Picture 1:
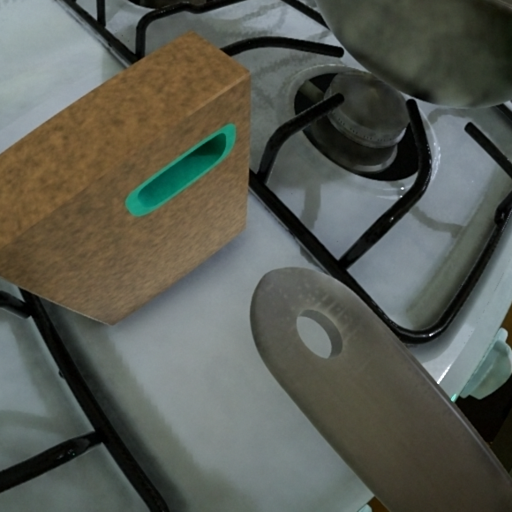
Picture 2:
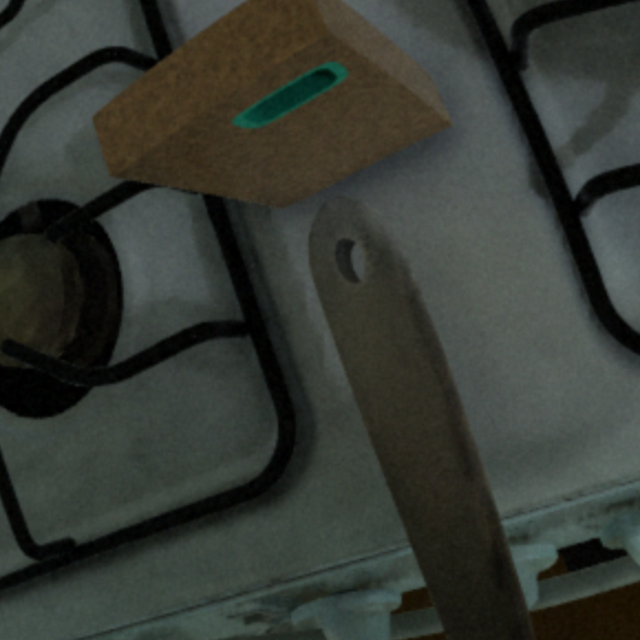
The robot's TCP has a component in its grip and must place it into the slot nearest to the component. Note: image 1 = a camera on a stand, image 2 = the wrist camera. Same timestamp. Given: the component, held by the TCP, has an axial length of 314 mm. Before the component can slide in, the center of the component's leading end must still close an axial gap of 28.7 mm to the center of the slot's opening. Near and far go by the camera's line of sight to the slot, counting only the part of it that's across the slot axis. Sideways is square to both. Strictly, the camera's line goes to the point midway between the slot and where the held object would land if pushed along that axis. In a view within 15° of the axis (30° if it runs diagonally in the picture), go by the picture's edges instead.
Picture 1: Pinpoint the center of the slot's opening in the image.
[184, 172]
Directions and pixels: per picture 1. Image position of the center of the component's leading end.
[264, 278]
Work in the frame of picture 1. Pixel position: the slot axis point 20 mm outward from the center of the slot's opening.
[243, 236]
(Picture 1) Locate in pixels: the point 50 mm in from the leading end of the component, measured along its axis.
[412, 447]
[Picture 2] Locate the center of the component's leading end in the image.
[334, 201]
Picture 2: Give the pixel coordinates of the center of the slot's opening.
[290, 96]
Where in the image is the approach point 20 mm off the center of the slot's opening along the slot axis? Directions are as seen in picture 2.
[318, 164]
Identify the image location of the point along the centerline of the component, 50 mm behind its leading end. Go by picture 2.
[405, 395]
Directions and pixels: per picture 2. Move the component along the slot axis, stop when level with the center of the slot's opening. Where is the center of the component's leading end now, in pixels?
[296, 104]
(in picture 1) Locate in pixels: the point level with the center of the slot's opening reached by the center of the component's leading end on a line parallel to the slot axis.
[182, 185]
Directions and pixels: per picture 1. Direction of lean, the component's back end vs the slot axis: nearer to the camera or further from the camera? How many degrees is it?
nearer, 1°
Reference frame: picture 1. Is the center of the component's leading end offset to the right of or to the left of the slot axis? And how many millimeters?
left, 2.5 mm
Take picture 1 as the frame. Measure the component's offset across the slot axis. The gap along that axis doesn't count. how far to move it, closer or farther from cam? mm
closer, 4.4 mm
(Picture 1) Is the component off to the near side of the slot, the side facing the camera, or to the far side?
far
